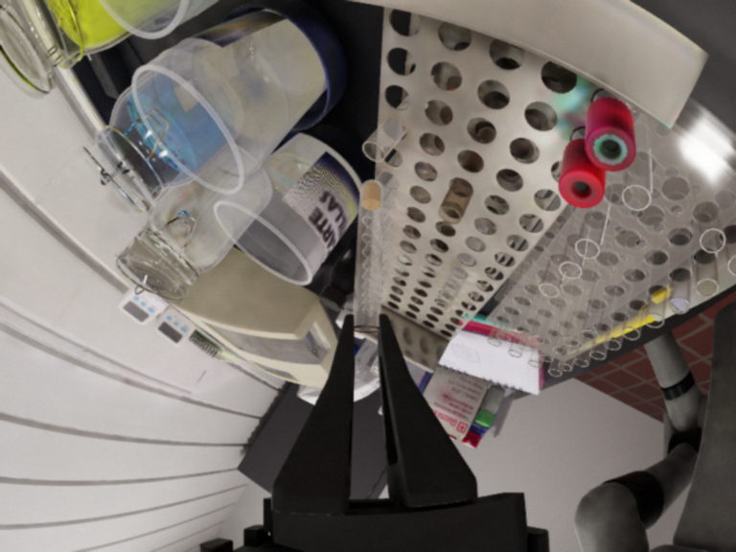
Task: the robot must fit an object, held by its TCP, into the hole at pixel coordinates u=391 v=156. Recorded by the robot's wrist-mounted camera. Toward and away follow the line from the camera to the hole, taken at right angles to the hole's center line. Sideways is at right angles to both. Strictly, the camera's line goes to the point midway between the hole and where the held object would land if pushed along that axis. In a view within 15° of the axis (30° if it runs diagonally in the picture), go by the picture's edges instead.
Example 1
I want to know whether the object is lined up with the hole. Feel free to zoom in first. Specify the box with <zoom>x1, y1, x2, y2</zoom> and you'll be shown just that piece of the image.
<zoom>280, 100, 450, 270</zoom>
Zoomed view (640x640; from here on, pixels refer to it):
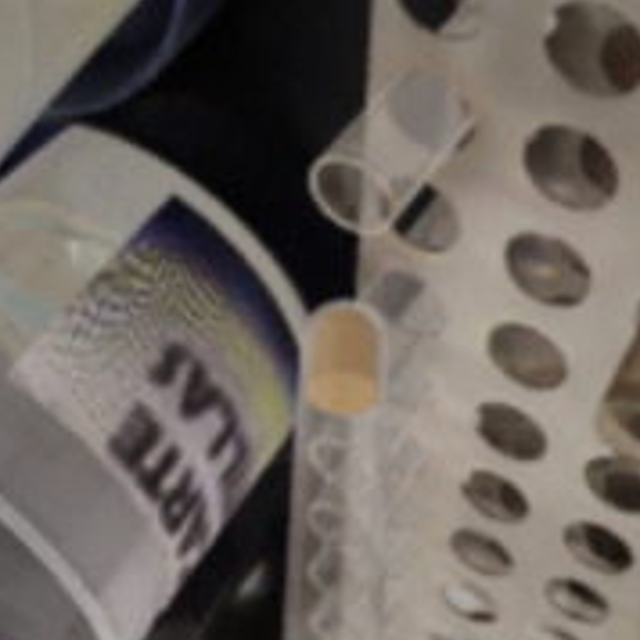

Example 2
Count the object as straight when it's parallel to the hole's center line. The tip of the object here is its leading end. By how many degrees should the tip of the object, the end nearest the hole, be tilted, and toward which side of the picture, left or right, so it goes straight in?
27.0° to the right

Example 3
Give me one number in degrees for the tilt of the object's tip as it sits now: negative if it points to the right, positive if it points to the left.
+27.0°

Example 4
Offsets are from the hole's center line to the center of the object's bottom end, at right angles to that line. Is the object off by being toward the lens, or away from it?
Away from the lens, 6.9 mm.

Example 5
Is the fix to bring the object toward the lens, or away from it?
Toward the lens, 6.9 mm.

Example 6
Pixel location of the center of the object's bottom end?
x=346, y=309

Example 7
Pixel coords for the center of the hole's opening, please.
x=417, y=215

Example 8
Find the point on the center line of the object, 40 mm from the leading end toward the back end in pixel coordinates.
x=335, y=575

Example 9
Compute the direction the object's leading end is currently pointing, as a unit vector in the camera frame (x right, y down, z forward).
[0.04, -0.92, 0.38]

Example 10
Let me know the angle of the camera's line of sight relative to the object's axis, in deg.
51.6°

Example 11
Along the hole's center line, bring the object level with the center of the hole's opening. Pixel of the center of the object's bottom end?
x=399, y=241
